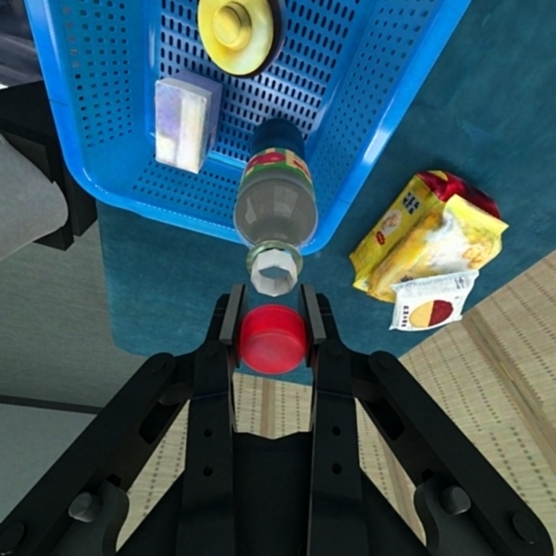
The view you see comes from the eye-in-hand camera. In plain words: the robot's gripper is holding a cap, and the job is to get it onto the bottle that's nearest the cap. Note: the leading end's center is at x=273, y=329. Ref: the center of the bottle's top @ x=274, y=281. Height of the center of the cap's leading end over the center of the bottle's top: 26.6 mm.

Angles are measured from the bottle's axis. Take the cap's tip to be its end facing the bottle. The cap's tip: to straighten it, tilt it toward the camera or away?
Toward, by 13°.

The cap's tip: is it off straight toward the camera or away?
Away, by 13°.

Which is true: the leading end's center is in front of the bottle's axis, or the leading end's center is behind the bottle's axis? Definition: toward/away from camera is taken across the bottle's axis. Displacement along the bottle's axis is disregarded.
behind

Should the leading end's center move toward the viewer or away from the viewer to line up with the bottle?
toward
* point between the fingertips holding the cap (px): x=273, y=303
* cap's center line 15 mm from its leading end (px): x=273, y=352
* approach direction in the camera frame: [0.01, -0.70, 0.72]
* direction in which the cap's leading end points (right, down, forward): [-0.01, -0.52, 0.85]
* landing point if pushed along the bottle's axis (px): x=274, y=289
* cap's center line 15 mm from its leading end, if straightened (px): x=272, y=357
